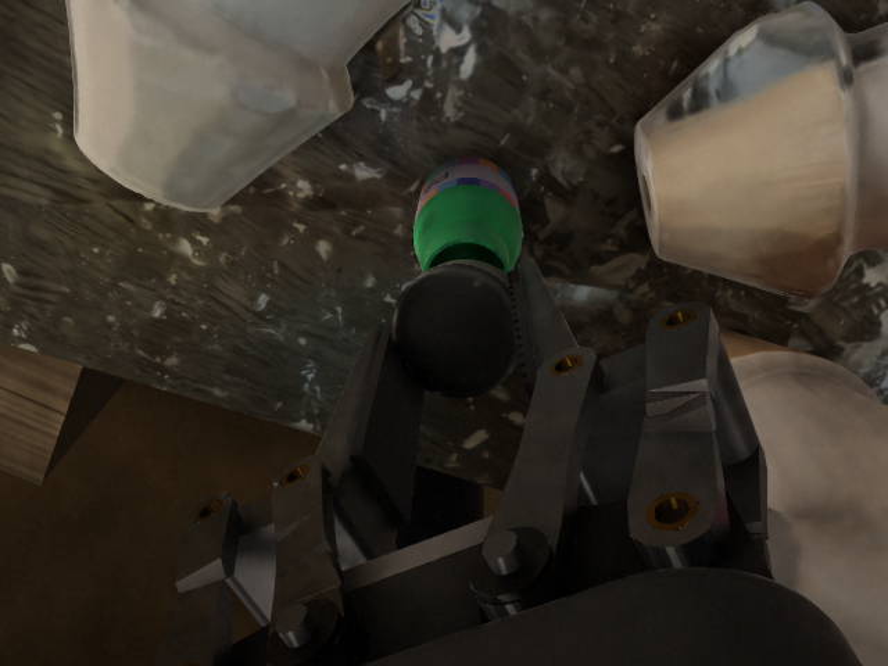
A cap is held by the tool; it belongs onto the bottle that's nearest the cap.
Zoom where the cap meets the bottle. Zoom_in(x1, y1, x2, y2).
zoom_in(350, 180, 590, 420)
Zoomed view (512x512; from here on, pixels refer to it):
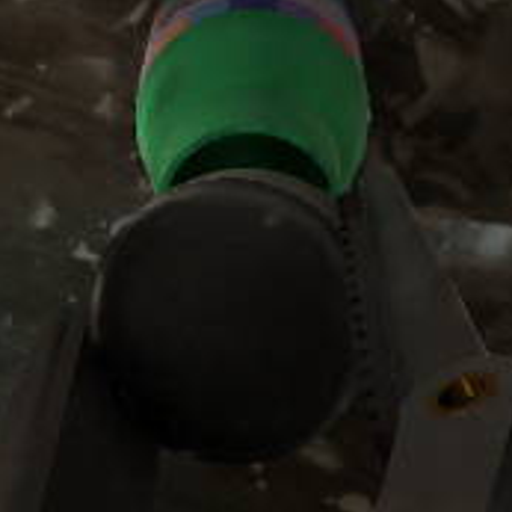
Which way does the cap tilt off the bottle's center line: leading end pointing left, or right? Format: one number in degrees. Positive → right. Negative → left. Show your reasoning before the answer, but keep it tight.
Leading end at [248, 305]
10 mm back along its center line: [235, 316]
If it were straight, that would be at [247, 341]
The difference has a component of 12.0 px left
At about 8.03 px/mm, that's 12.0 / 8.03 = 1.5 mm
Its tail end leans asin(1.5 / 10) = 9° that way, so its leading end points right
Answer: 9
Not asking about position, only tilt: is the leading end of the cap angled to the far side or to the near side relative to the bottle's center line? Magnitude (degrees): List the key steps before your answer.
Leading end at [248, 305]
10 mm back along its center line: [235, 316]
If it were straight, that would be at [247, 341]
The difference has a component of 22.5 px to the near side
At about 7.08 px/mm, that's 22.5 / 7.08 = 3.2 mm
Its tail end leans asin(3.2 / 10) = 19° that way, so its leading end points to the far side
Answer: 19° to the far side
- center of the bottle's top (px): [249, 214]
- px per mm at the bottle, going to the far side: 6.2
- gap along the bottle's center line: 29.7 mm
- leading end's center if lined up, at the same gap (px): [247, 305]
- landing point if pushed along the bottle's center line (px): [250, 213]
